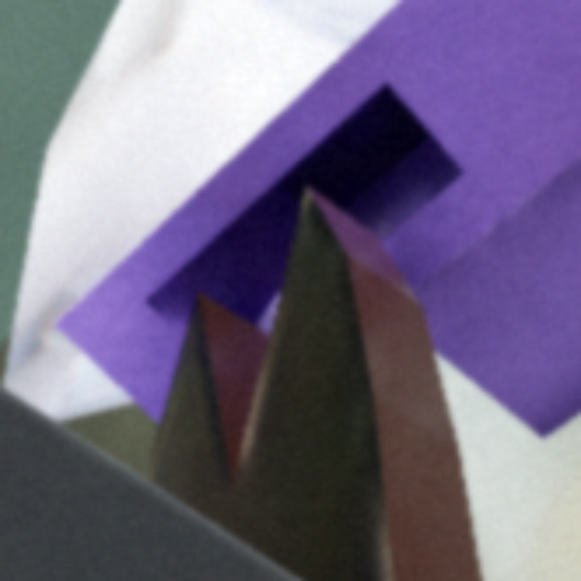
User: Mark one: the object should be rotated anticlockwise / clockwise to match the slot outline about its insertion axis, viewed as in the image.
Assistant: clockwise
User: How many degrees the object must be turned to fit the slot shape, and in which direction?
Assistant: 3° clockwise
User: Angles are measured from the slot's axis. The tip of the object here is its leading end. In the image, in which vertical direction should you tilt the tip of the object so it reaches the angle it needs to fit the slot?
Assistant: Down
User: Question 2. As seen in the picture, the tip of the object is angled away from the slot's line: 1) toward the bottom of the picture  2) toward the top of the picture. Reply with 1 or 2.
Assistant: 2
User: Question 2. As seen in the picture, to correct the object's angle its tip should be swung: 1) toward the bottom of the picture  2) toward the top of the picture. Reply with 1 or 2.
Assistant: 1
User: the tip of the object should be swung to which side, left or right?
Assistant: right
